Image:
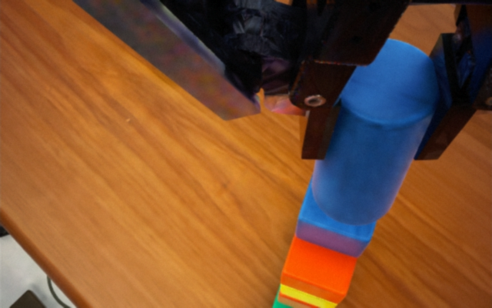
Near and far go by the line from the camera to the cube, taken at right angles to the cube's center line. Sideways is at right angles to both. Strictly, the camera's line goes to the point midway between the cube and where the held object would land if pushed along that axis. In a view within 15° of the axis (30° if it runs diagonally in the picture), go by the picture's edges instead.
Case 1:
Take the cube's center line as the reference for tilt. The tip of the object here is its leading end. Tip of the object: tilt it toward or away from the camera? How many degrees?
Away, 9°
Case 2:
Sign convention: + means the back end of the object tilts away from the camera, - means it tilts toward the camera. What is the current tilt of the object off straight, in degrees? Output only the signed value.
+9
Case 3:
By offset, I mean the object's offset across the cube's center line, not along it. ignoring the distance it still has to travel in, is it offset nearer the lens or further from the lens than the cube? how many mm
nearer the lens, 3.2 mm
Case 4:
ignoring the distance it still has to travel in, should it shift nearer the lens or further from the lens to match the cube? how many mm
further from the lens, 3.2 mm
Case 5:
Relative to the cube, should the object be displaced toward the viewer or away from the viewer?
Away from the viewer
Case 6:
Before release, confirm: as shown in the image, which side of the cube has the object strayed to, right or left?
Right
